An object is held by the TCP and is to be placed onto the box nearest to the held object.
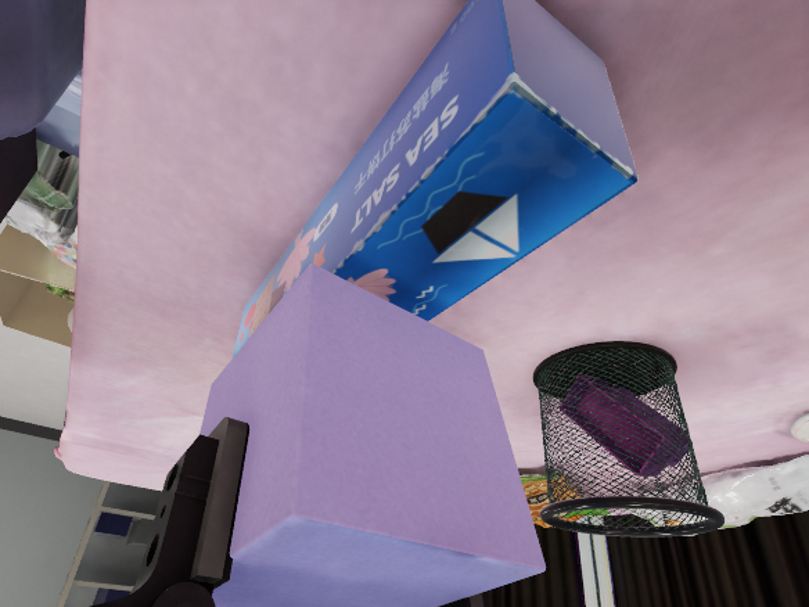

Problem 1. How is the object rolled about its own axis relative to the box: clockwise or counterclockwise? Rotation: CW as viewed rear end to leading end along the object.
Clockwise
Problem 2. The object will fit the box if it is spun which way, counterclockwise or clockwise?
counterclockwise
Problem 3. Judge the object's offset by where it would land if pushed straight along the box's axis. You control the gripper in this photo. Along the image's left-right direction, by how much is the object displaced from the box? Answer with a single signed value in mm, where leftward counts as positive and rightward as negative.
+1.0 mm
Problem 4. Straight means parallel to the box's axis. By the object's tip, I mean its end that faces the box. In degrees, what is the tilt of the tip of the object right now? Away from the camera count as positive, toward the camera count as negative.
+13°
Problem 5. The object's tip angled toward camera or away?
away
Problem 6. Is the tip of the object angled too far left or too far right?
Too far left
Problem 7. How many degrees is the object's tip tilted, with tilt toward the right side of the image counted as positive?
-6°
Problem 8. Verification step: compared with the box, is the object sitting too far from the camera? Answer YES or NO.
NO
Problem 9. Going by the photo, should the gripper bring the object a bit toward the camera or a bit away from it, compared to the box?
A bit away from the camera, 10.5 mm.
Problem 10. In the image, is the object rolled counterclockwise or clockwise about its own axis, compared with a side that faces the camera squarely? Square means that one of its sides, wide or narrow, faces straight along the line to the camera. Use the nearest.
Clockwise
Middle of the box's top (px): (353, 324)
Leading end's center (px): (344, 367)
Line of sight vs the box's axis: 59°
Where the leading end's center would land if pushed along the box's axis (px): (352, 309)
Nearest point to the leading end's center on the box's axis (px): (346, 379)
